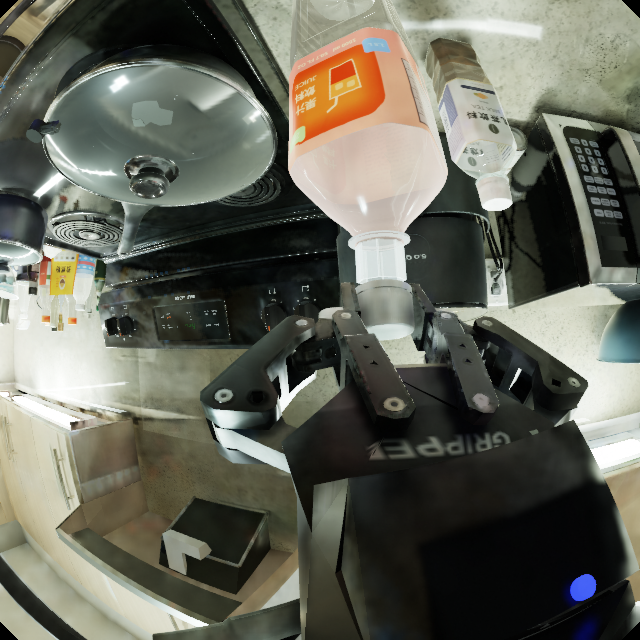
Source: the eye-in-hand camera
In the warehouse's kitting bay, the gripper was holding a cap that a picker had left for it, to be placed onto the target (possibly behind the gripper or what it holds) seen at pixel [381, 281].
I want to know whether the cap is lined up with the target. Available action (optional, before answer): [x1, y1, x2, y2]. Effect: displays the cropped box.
[330, 240, 430, 340]
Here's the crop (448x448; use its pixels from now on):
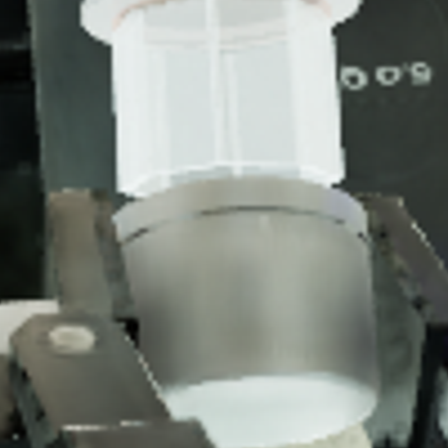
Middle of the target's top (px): (229, 185)
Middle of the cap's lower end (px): (234, 229)
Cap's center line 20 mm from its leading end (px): (247, 388)
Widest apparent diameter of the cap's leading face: 264 px
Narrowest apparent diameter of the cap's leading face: 109 px
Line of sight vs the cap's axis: 65.4°
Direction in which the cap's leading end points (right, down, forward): [0.00, -0.94, 0.34]
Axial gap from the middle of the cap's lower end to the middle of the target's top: 5 mm
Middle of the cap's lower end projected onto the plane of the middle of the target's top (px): (231, 190)
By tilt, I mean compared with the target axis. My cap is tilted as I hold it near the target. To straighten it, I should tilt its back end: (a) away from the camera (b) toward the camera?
a
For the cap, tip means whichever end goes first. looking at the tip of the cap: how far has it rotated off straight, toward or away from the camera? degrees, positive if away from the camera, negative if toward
+15.6°
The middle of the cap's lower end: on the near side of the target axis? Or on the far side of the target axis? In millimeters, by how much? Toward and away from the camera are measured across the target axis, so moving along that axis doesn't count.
Unclear from this view: probably between 0 mm and 12 mm to the far side. A closer look or another angle would help.
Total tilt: 15.7°
